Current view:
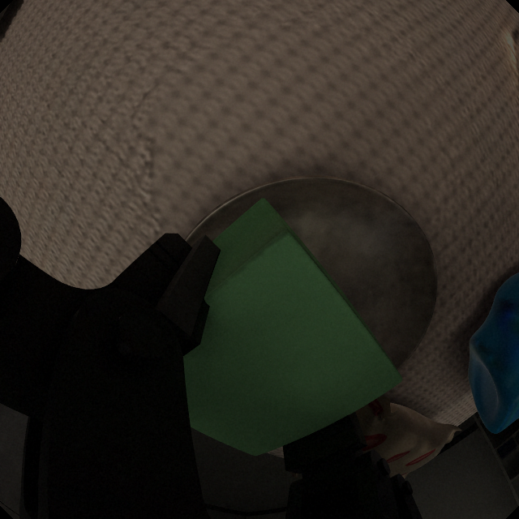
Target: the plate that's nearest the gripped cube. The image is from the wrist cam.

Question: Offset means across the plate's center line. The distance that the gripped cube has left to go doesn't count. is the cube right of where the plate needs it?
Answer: no

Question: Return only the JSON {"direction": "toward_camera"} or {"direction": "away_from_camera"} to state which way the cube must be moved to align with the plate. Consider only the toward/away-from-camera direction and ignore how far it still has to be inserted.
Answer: {"direction": "away_from_camera"}

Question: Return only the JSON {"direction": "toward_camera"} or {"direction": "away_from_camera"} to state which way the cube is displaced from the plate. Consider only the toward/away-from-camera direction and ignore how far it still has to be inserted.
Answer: {"direction": "toward_camera"}

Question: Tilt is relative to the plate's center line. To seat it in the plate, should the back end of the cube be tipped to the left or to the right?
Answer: left

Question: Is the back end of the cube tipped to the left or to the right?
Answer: right
